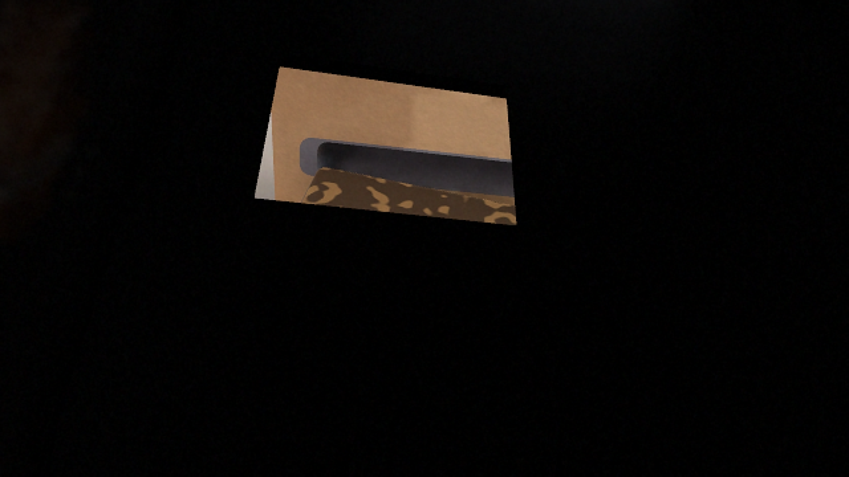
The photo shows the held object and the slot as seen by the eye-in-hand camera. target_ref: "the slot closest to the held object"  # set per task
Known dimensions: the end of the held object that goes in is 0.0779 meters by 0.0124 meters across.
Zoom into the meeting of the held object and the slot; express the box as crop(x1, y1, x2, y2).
crop(160, 17, 620, 477)
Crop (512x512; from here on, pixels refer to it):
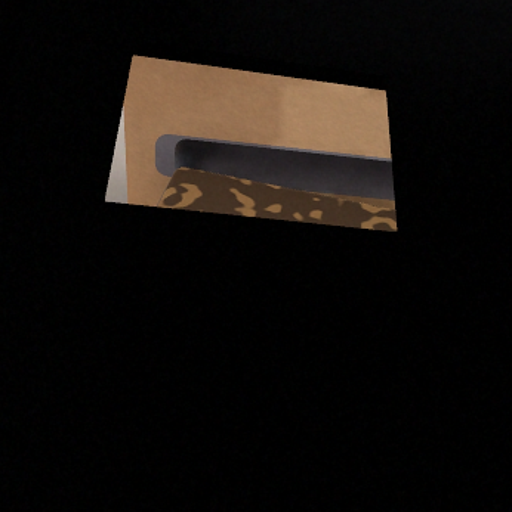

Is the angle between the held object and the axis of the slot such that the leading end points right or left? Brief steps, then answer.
Leading end at [300, 201]
10 mm back along its center line: [295, 221]
If it were straight, that would be at [301, 222]
The difference has a component of 5.6 px left
At about 3.41 px/mm, that's 5.6 / 3.41 = 1.6 mm
Its rear end leans asin(1.6 / 10) = 9° that way, so its leading end points right
=> Right

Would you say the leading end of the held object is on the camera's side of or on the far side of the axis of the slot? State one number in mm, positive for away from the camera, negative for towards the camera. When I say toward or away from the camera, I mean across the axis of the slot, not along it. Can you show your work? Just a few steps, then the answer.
Leading end at [300, 201], slot at [299, 169]
Gap along the axis ≈ 14.6 mm
Pushed straight in, it lands at [299, 175]
Its miss has a component of 5.1 px away from the camera
Scale that way ≈ 2.59 px/mm
Offset = 5.1 / 2.59 = 2.0 mm
=> +2.0

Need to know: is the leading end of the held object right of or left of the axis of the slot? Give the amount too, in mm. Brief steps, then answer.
Leading end at [300, 201], slot at [299, 169]
Gap along the axis ≈ 14.6 mm
Pushed straight in, it lands at [299, 175]
Its miss has a component of 0.4 px left
Scale that way ≈ 3.1 px/mm
Offset = 0.4 / 3.1 = 0.1 mm
=> Left, 0.1 mm

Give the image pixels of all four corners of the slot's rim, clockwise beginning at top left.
[174, 137], [425, 165], [413, 199], [174, 174]

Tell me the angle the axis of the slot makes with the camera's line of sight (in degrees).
34°

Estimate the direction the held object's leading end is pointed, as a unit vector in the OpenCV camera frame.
[0.15, -0.65, 0.75]
